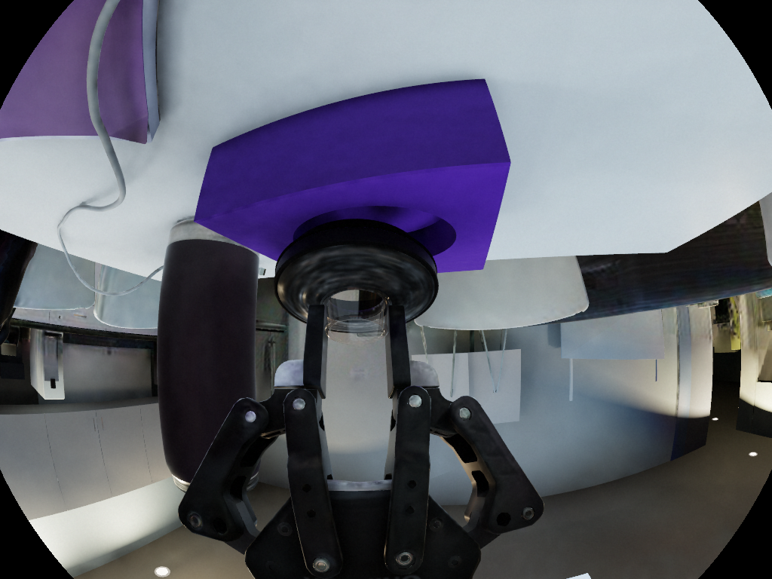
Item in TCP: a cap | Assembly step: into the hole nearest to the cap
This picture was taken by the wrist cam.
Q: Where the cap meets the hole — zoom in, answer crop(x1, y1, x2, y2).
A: crop(200, 120, 530, 450)
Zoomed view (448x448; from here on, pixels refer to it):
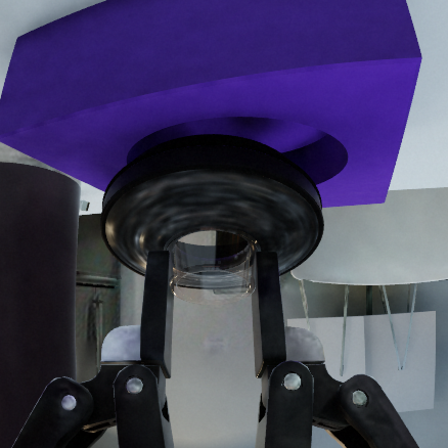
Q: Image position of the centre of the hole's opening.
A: (237, 167)
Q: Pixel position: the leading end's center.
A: (212, 205)
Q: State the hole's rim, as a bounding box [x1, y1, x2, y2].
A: [126, 116, 348, 197]
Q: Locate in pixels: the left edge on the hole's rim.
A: (129, 169)
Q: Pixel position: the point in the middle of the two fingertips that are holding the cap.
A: (211, 262)
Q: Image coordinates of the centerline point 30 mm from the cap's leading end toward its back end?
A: (212, 279)
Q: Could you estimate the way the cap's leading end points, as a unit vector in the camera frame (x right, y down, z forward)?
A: [-0.06, -0.83, 0.56]
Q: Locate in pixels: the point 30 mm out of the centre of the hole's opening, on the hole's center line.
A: (238, 246)
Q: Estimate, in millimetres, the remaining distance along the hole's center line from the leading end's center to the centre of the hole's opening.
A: 14.6 mm
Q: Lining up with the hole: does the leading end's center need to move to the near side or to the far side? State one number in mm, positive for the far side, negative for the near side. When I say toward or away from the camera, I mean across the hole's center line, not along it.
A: +0.2
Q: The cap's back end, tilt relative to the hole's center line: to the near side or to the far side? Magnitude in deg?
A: Near side, 23°
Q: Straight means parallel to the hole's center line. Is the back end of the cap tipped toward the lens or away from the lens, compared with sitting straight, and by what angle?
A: Toward the lens, 23°
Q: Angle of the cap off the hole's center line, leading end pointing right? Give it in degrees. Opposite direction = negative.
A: -1
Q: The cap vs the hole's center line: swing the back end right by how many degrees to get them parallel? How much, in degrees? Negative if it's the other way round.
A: -1
